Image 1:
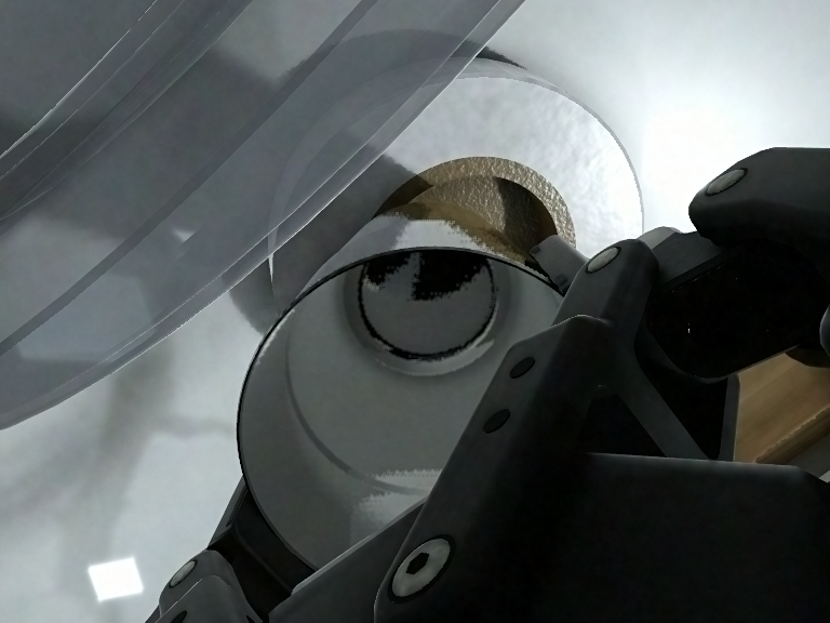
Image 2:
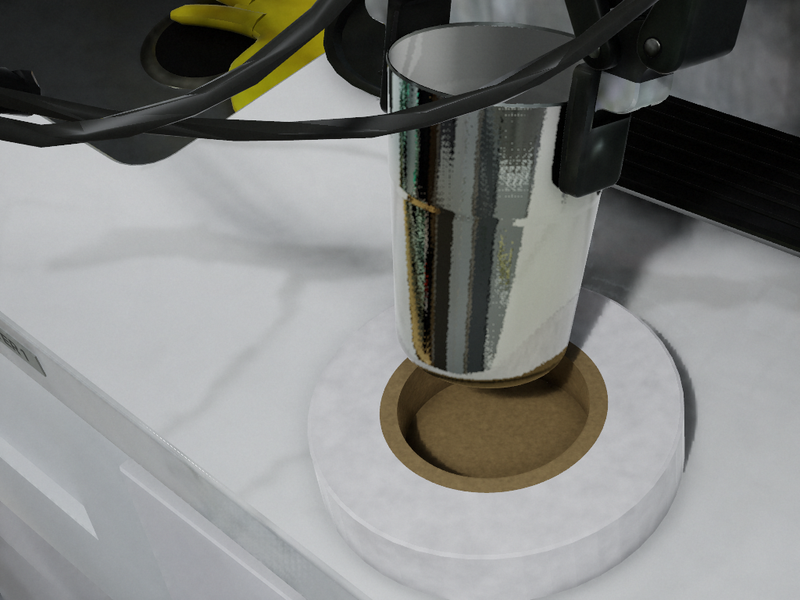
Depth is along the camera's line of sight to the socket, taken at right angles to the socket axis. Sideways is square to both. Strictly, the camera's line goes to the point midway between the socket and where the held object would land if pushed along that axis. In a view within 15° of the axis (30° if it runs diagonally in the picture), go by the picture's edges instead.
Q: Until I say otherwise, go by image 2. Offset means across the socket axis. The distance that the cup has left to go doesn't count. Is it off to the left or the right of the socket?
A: left
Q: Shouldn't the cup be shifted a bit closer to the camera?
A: Yes
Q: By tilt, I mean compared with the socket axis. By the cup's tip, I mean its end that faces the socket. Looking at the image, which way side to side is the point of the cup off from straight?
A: Left
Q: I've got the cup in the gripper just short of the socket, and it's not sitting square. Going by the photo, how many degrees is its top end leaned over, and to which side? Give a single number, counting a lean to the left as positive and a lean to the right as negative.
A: -11°
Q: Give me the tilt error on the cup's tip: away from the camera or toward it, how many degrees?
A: Toward the camera, 14°
